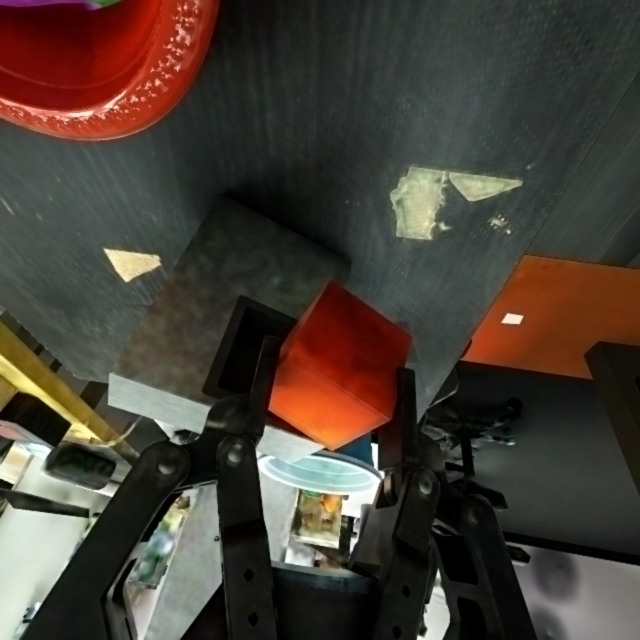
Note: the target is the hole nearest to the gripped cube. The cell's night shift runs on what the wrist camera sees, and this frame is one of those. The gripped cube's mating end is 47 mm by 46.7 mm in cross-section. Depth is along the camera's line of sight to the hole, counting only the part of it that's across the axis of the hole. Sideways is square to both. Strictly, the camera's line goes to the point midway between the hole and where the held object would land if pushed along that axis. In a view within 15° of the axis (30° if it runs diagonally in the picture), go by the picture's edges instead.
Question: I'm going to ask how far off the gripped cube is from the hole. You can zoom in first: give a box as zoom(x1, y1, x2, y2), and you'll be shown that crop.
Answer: zoom(190, 240, 480, 530)
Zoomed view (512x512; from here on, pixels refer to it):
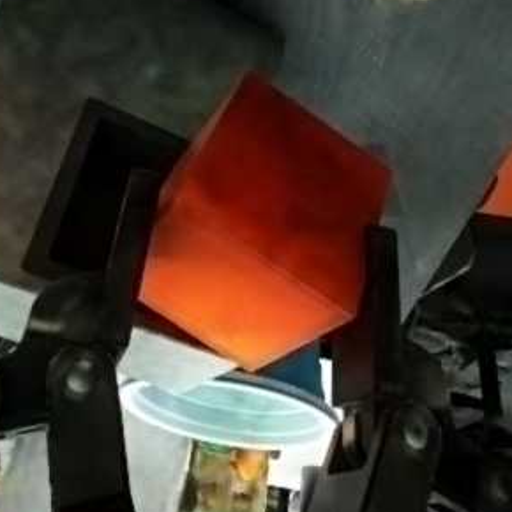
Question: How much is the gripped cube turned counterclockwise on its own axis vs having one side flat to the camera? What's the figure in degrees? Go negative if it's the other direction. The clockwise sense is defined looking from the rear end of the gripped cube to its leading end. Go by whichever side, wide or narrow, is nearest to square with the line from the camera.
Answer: 20
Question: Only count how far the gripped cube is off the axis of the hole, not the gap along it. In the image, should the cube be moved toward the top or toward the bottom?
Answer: Top
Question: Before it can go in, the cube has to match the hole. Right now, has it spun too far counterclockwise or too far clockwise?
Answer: clockwise
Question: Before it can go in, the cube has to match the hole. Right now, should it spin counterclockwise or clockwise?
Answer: counterclockwise
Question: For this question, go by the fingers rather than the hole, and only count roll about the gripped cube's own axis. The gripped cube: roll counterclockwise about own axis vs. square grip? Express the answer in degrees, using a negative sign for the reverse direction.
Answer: -18
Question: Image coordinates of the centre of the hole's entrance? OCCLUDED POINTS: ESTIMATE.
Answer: [155, 212]
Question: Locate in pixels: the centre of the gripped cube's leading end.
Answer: [211, 259]
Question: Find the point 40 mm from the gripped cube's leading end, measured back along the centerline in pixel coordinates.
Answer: [283, 196]
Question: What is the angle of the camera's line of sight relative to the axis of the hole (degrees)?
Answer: 34°
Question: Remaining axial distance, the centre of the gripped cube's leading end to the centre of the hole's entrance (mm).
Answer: 6.9 mm
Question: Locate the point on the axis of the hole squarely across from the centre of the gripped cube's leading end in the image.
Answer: [164, 203]
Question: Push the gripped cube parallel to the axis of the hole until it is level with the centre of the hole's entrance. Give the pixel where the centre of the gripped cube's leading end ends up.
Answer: [200, 268]
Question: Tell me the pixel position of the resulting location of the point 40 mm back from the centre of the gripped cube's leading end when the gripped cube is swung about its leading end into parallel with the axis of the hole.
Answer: [284, 199]
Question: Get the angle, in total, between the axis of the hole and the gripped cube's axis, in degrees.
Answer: 1°
